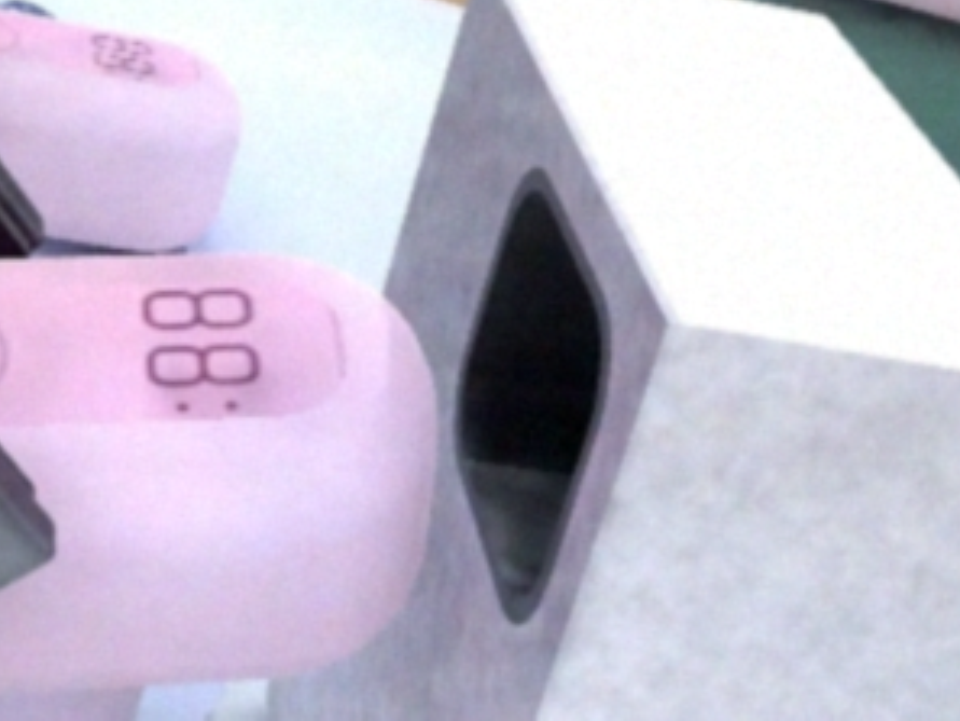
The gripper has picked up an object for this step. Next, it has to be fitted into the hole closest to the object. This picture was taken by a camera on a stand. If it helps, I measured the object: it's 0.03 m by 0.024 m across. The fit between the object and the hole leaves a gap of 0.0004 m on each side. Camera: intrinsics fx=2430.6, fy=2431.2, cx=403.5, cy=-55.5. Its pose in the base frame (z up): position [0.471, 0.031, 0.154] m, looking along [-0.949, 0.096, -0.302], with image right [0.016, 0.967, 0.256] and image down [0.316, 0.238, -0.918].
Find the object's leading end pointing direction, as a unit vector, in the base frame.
[-0.14, 0.97, 0.21]
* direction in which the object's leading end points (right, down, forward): [0.99, -0.01, 0.16]
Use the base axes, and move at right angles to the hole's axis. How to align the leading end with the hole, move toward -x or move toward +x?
+x
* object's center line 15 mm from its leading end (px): (240, 460)
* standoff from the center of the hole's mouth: 6 mm
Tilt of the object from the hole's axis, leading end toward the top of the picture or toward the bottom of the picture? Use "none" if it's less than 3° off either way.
up
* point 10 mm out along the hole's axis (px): (404, 366)
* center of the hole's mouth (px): (525, 386)
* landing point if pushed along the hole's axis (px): (497, 463)
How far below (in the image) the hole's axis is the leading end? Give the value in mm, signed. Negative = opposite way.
6
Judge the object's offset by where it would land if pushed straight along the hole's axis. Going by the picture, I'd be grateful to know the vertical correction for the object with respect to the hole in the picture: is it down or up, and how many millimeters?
Up, 6 mm
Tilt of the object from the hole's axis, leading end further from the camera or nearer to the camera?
nearer
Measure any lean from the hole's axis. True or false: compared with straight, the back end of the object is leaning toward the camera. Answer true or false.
false
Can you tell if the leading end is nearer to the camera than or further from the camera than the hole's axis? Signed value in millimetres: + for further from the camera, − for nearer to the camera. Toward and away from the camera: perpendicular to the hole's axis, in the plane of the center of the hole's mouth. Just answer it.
4
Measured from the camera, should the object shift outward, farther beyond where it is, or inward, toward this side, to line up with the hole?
Inward
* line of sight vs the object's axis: 81°
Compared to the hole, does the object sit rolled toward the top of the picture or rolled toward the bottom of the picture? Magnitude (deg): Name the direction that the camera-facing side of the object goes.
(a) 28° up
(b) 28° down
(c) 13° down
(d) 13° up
c
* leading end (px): (428, 453)
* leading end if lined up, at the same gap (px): (455, 374)
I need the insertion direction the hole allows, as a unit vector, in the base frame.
[-0.14, 0.99, 0.00]
